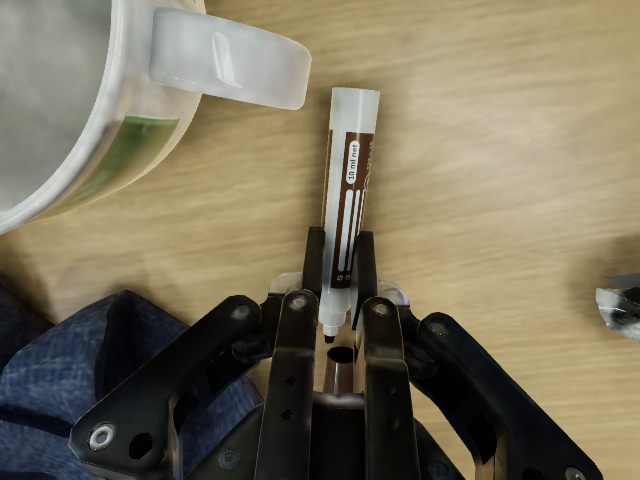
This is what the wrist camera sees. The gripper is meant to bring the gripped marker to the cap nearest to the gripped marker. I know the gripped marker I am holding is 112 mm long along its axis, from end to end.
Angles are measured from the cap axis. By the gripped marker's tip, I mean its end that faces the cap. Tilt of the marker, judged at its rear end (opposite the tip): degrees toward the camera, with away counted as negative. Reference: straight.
2.4°
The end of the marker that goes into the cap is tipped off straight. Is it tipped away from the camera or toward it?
away
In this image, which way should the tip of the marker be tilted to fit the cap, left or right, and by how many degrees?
Right, 3.3 degrees
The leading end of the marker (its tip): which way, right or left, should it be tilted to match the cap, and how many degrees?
Right, 3.3°
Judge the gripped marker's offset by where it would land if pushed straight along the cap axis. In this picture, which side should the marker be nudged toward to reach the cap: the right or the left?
It should be nudged toward the right.
